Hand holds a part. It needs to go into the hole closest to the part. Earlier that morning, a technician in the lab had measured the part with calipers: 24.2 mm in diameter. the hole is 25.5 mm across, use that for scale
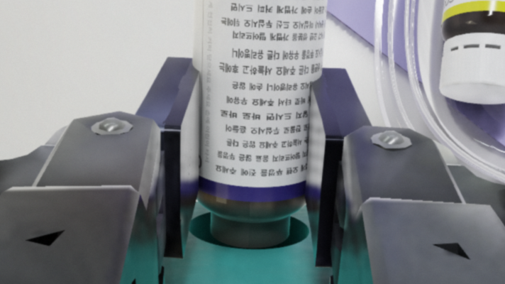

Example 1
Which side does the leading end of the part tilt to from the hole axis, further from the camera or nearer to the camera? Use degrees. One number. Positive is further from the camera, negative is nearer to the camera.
5
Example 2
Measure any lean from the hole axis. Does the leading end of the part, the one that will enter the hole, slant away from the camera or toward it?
away
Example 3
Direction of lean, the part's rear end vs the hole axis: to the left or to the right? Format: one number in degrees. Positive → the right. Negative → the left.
0
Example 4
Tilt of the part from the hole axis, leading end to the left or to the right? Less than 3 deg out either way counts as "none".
none
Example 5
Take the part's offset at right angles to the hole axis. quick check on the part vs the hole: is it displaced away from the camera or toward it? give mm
toward the camera, 4.8 mm
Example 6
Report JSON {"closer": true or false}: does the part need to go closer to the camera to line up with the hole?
{"closer": false}
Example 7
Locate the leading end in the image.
[249, 230]
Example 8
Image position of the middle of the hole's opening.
[248, 227]
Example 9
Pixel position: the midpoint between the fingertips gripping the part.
[255, 110]
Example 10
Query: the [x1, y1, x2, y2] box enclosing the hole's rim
[188, 209, 308, 249]
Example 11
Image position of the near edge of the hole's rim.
[247, 249]
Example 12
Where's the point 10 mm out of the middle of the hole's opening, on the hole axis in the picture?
[251, 181]
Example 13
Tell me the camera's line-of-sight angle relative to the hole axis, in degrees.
71
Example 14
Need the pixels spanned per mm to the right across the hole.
4.7
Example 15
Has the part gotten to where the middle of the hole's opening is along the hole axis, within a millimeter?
Yes
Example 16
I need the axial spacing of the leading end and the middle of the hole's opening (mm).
0.9
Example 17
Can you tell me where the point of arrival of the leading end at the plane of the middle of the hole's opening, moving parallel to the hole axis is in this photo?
[249, 234]
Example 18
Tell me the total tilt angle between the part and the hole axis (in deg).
5
